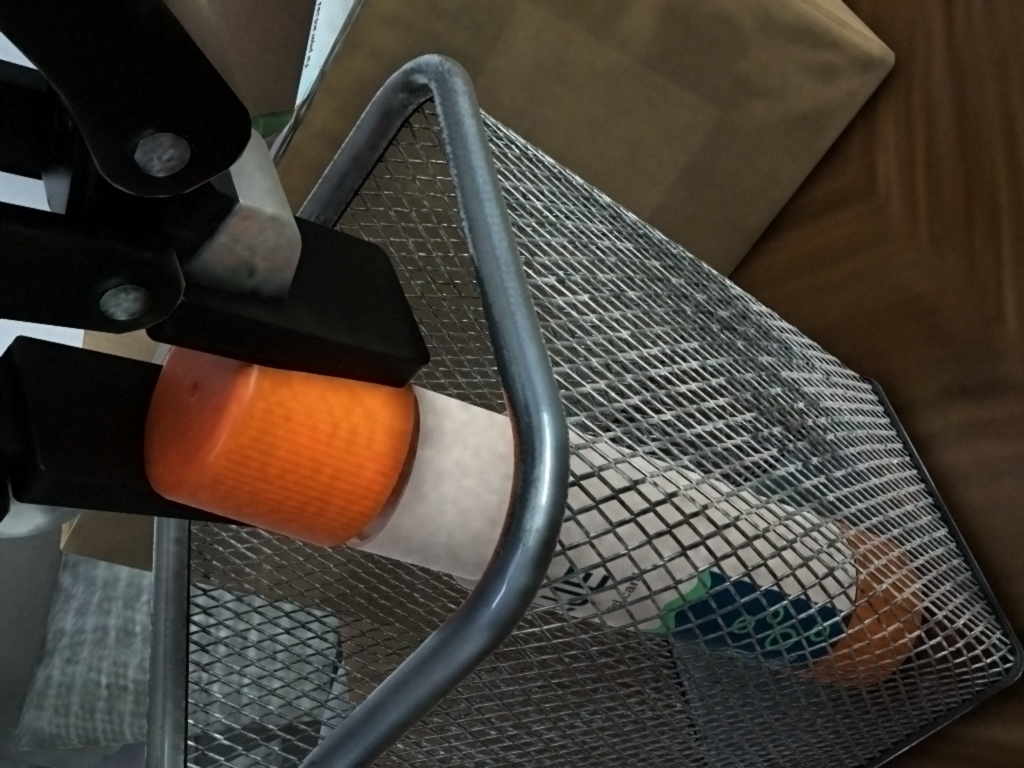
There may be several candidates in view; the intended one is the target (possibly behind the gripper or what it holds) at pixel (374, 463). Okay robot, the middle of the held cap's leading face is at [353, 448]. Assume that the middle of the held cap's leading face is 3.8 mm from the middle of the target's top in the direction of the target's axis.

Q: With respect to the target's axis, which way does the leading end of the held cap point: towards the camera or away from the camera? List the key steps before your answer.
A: If it were straight, the held cap would be seen about 67° from end-on
It's seen about 60° from end-on
Its rear end leans 67 - 60 = 7° towards the camera, so its leading end points away from the camera
Final answer: away

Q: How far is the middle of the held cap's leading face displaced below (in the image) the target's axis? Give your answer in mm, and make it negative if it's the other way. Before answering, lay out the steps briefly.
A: Leading end at [353, 448], target at [374, 463]
Gap along the axis ≈ 3.8 mm
Pushed straight on, it lands at [377, 455]
Its miss has a component of 7.7 px up in the image
Scale that way ≈ 7.26 px/mm
Offset = 7.7 / 7.26 = 1.1 mm
Final answer: -1.1

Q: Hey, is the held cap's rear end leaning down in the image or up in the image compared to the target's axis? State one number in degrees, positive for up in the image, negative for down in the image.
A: 3
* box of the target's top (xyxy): [334, 381, 418, 548]
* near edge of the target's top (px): [411, 474]
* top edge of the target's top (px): [400, 379]
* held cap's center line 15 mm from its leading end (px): [257, 413]
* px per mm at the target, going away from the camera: 2.9
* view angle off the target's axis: 66°
